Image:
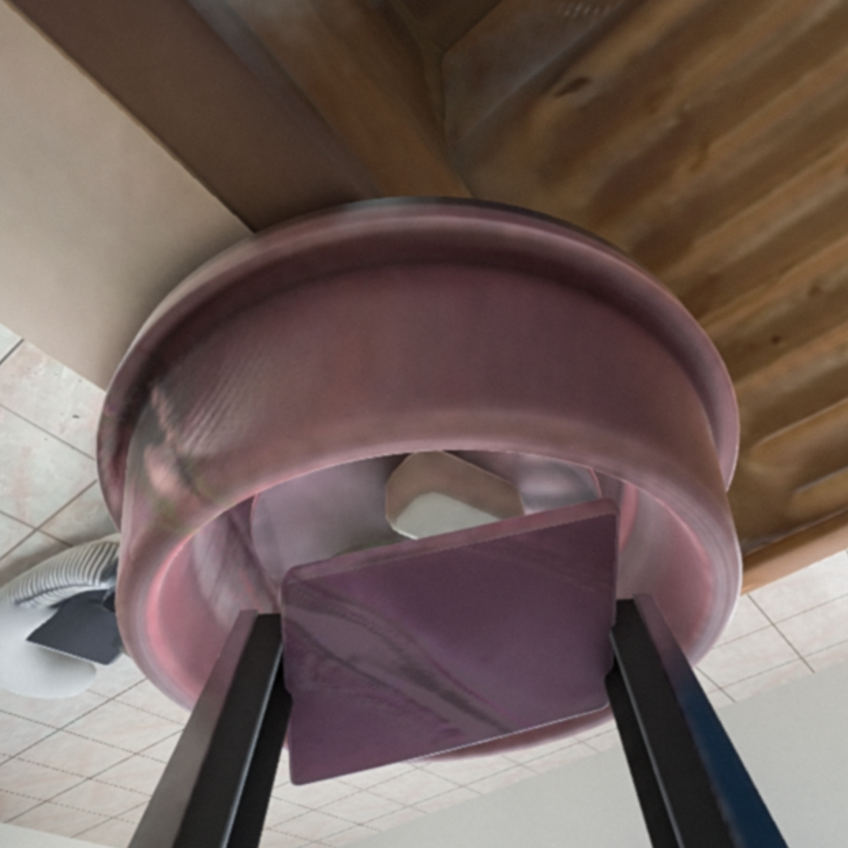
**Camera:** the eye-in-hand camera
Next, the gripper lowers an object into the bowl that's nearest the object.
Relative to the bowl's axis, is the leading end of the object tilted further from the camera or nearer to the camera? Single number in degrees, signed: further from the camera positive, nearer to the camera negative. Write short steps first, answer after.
If it were straight, the object would be seen about 61° from end-on
It's seen about 50° from end-on
Its tail end leans 61 - 50 = 11° nearer to the camera, so its leading end points further from the camera
Answer: +11
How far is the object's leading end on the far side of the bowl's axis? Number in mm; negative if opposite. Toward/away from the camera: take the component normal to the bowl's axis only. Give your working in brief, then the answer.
Leading end at [439, 642], bowl at [436, 646]
Gap along the axis ≈ 10.1 mm
Pushed straight in, it lands at [435, 604]
Its miss has a component of 41.8 px nearer to the camera
Scale that way ≈ 2.06 px/mm
Offset = 41.8 / 2.06 = 20.3 mm
Answer: -20.3
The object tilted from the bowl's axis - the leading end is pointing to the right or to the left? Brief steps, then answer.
Leading end at [439, 642]
10 mm back along its center line: [440, 678]
If it were straight, that would be at [442, 683]
The difference has a component of 2.1 px to the left
At about 4.41 px/mm, that's 2.1 / 4.41 = 0.5 mm
Its tail end leans asin(0.5 / 10) = 3° that way, so its leading end points to the right
Answer: Right
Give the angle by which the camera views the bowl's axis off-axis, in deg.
61°
